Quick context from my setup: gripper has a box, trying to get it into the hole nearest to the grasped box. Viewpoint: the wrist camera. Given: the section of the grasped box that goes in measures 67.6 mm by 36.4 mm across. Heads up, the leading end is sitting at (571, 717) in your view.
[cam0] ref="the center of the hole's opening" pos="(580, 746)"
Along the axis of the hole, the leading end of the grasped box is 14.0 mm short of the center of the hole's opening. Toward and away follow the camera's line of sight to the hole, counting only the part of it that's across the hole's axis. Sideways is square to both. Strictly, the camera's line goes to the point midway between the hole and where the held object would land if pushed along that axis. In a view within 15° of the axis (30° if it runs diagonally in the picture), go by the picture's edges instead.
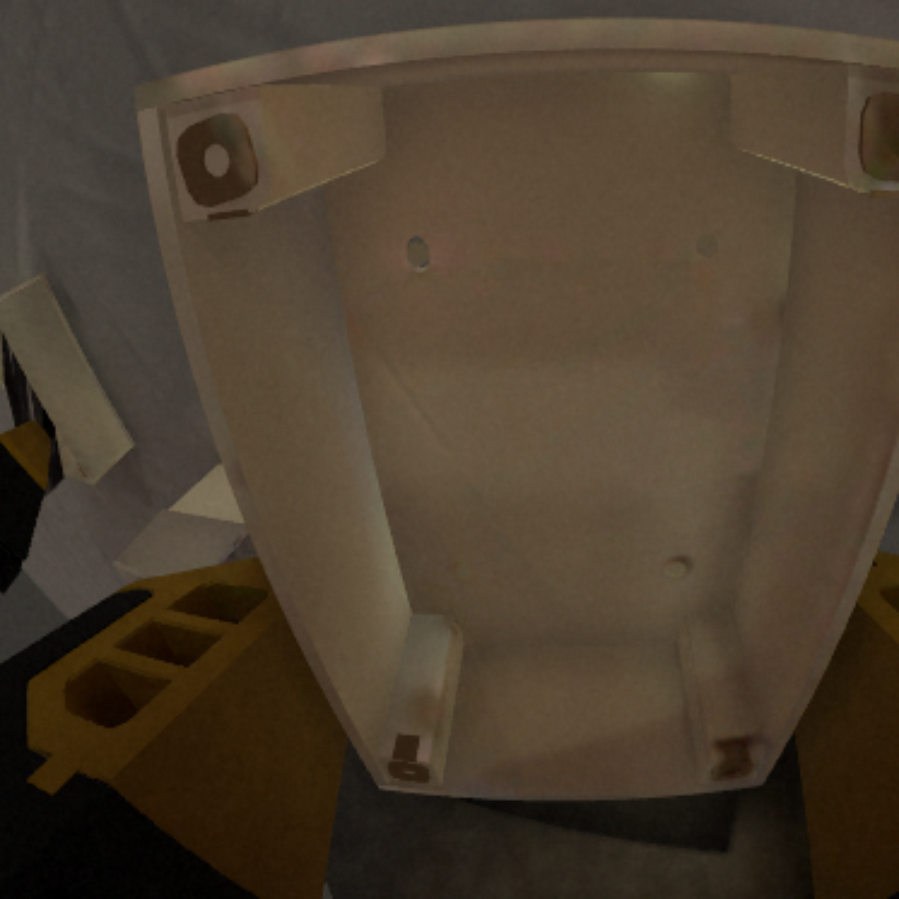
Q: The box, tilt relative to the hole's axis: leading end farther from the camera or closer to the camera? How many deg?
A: Farther, 7°
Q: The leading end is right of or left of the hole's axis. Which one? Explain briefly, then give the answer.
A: Leading end at (571, 717), hole at (580, 746)
Gap along the axis ≈ 14.0 mm
Pushed straight in, it lands at (588, 746)
Its miss has a component of 7.5 px right
Scale that way ≈ 4.82 px/mm
Offset = 7.5 / 4.82 = 1.6 mm
Answer: Right
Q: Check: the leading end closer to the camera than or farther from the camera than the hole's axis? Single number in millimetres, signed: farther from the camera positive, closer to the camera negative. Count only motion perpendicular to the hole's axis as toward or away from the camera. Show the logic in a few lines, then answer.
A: Leading end at (571, 717), hole at (580, 746)
Gap along the axis ≈ 14.0 mm
Pushed straight in, it lands at (588, 746)
Its miss has a component of 3.6 px closer to the camera
Scale that way ≈ 4.01 px/mm
Offset = 3.6 / 4.01 = 0.9 mm
Answer: -0.9
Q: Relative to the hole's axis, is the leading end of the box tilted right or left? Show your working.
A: Leading end at (571, 717)
50 mm back along its center line: (568, 538)
If it were straight, that would be at (473, 545)
The difference has a component of 84.2 px right
At about 7.47 px/mm, that's 84.2 / 7.47 = 11.3 mm
Its tail end leans asin(11.3 / 50) = 13° that way, so its leading end points left
Answer: Left
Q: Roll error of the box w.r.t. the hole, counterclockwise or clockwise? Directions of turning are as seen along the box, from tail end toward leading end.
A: Counterclockwise
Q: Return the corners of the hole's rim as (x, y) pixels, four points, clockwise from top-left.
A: (474, 656), (758, 685), (727, 853), (408, 783)
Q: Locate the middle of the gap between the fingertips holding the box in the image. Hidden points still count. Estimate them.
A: (569, 572)
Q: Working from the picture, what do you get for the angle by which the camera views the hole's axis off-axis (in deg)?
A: 29°
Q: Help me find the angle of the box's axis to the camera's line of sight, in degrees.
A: 28°
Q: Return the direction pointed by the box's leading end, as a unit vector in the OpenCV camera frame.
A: [0.05, 0.89, 0.45]
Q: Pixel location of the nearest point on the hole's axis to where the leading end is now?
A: (561, 717)
